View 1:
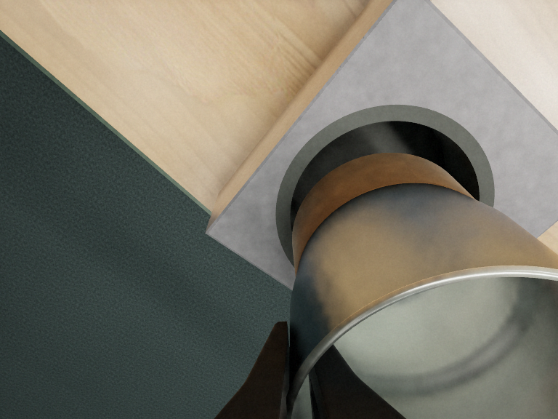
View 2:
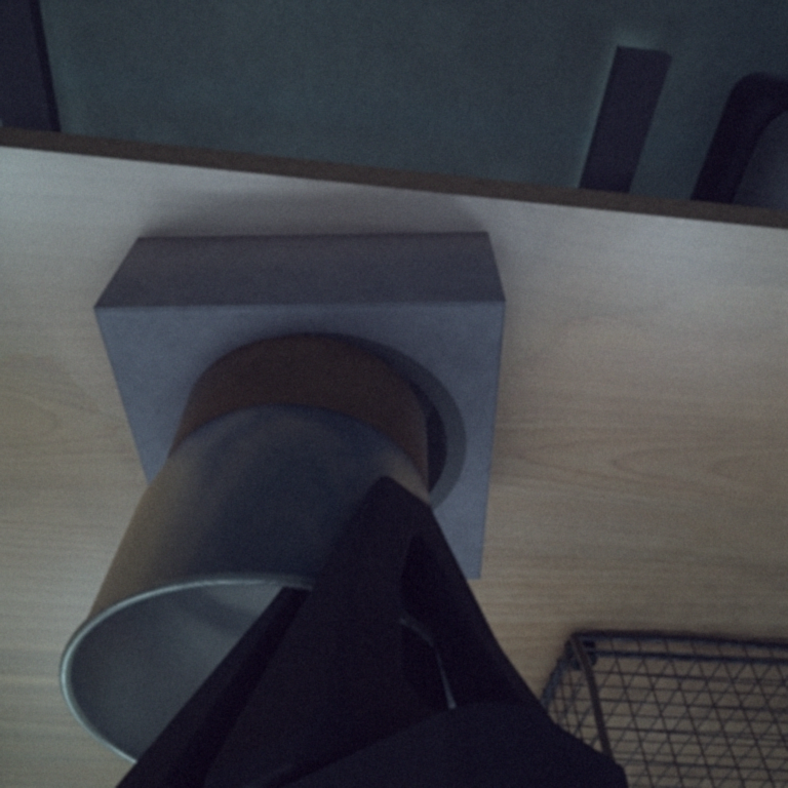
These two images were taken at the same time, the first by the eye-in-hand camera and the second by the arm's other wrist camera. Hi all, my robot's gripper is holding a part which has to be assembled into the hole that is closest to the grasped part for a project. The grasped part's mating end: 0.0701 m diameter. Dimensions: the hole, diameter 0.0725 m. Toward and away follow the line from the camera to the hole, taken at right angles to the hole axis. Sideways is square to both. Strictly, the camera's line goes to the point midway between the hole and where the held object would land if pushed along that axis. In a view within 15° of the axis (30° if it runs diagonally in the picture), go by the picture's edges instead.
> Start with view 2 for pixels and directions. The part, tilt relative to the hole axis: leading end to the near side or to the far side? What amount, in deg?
0.2 deg to the far side

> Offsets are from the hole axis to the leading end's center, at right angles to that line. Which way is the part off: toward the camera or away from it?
Toward the camera, 6.7 mm.

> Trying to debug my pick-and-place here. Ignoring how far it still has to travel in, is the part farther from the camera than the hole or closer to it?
Closer
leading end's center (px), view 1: [379, 236]
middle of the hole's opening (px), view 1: [383, 214]
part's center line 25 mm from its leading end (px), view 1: [396, 272]
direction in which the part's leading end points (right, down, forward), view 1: [-0.01, -0.43, 0.90]
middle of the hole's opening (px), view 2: [325, 451]
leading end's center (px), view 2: [306, 435]
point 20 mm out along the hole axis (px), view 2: [320, 500]
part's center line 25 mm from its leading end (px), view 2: [297, 497]
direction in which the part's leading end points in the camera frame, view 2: [0.00, -0.60, 0.80]
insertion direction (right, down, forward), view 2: [-0.01, -0.61, 0.79]
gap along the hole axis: 1.4 mm
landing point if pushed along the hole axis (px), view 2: [306, 432]
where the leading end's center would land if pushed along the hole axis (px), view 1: [379, 235]

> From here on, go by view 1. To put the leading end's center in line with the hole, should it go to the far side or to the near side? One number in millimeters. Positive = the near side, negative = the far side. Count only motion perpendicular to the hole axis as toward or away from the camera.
7.4

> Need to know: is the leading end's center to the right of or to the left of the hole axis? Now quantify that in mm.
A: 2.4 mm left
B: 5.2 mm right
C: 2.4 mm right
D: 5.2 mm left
D

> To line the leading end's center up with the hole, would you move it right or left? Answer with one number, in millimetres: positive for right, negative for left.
5.2
